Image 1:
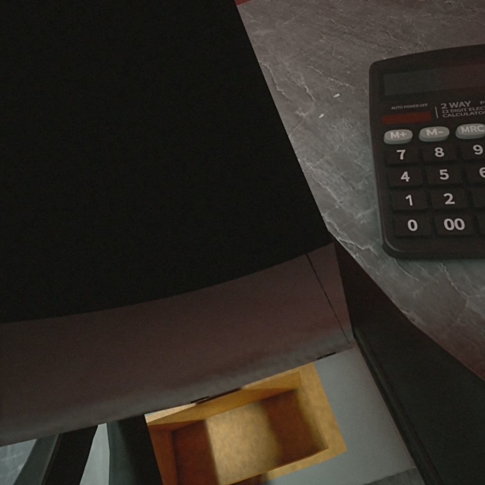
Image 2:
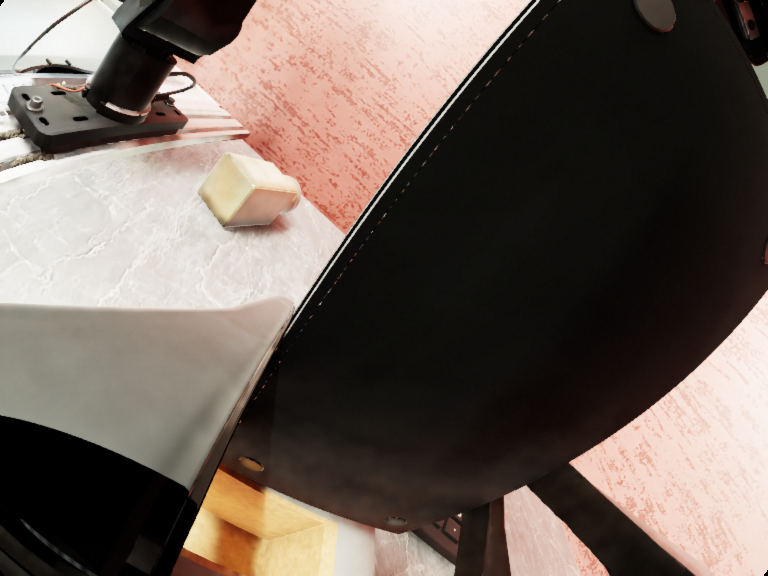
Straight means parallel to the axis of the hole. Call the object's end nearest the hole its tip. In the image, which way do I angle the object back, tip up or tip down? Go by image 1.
Tip down

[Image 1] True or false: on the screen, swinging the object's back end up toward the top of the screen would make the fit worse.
False

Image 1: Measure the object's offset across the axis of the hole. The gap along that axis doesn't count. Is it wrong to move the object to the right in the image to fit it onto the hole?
Yes

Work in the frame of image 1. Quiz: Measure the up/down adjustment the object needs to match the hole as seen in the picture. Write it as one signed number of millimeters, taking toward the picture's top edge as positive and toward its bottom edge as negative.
-31.2 mm

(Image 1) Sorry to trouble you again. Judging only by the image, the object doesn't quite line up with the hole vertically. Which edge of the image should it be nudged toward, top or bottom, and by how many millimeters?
Bottom, 31.2 mm

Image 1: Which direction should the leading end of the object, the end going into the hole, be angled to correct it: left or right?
left
